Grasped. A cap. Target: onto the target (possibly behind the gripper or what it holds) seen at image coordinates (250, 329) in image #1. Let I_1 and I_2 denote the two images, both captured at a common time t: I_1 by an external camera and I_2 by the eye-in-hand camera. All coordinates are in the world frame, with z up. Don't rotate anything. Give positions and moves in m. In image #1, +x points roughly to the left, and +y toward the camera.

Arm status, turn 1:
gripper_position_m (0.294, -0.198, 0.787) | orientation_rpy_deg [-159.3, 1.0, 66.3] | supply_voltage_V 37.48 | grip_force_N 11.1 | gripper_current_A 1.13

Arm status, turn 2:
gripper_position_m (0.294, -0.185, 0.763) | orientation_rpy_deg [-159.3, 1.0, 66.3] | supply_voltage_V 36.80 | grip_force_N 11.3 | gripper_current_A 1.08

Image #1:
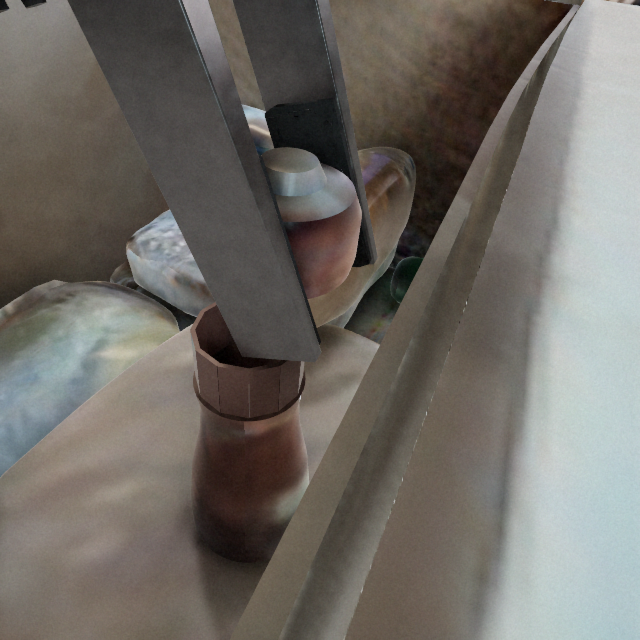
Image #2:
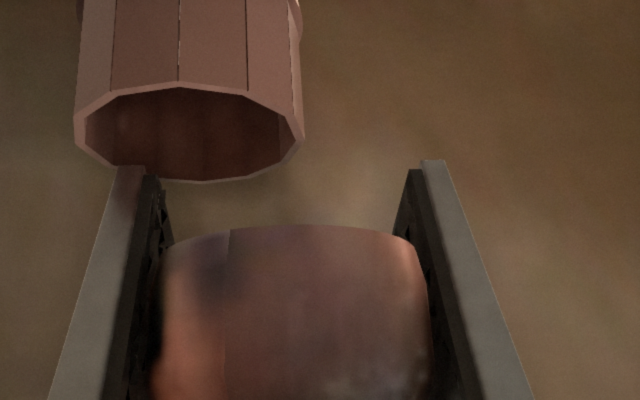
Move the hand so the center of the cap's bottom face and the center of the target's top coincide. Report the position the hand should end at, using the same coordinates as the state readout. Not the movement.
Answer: (0.304, -0.174, 0.744)
